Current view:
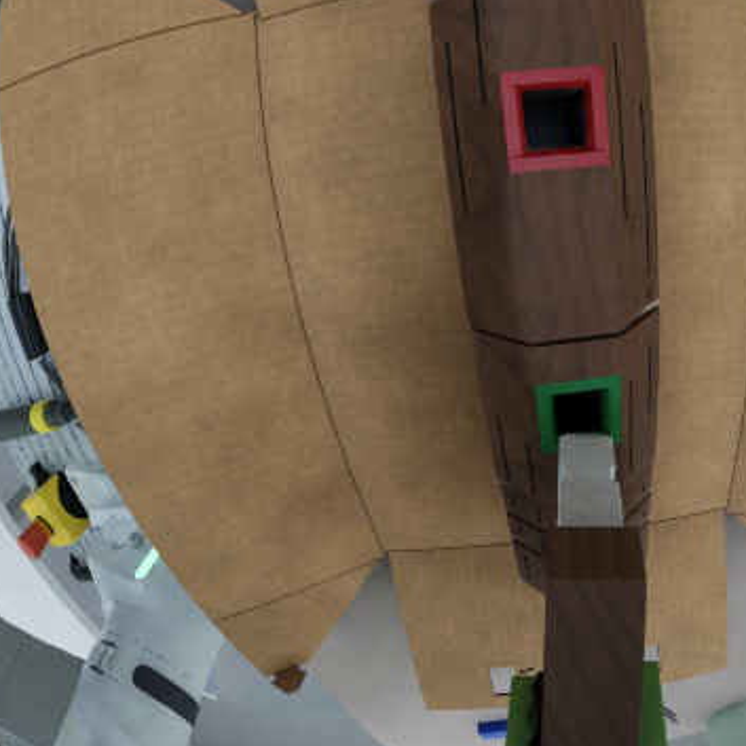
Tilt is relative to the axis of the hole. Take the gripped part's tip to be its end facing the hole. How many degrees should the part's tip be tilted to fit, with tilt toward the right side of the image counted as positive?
-7.4°
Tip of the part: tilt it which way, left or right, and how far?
7.4° to the left
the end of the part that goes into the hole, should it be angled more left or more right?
left
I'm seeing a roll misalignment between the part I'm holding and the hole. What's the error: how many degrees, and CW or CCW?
5.9° CW
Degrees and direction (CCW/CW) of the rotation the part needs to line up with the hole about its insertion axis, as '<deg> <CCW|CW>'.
5.9 CCW
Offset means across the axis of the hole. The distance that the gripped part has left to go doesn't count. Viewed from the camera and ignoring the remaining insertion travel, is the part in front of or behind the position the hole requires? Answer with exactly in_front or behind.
behind
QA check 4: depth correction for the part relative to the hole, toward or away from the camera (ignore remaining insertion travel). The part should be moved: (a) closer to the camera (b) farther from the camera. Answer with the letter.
a
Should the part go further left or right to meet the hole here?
right
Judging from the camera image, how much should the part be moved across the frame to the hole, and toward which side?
1.2 mm toward the right
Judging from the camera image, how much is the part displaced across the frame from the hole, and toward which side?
1.2 mm toward the left
